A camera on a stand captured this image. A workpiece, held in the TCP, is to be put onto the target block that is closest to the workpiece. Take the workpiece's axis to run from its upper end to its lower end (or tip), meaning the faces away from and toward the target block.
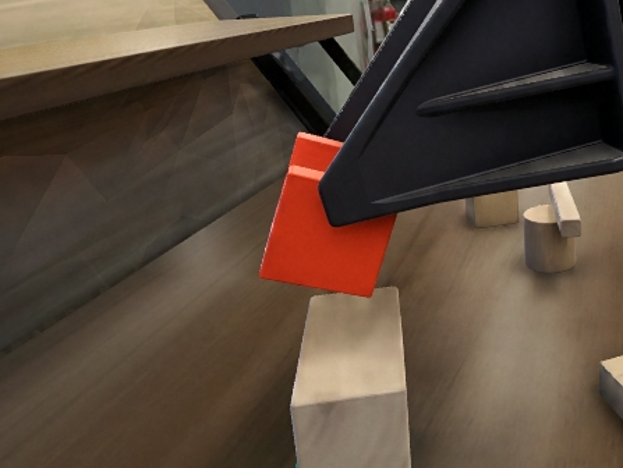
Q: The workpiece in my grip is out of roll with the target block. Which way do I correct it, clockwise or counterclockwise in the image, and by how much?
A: Clockwise, by 3°.

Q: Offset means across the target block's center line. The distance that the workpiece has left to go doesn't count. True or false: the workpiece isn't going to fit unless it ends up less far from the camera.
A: True

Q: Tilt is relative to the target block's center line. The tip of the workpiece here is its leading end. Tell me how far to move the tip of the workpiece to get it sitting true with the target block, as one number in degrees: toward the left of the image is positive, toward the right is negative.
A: -21°

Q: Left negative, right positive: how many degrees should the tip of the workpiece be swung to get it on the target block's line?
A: 21°

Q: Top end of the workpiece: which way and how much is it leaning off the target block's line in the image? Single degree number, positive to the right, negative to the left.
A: 21°

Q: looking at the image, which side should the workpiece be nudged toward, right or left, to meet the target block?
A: right

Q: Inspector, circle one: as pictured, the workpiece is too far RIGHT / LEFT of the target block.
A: Left
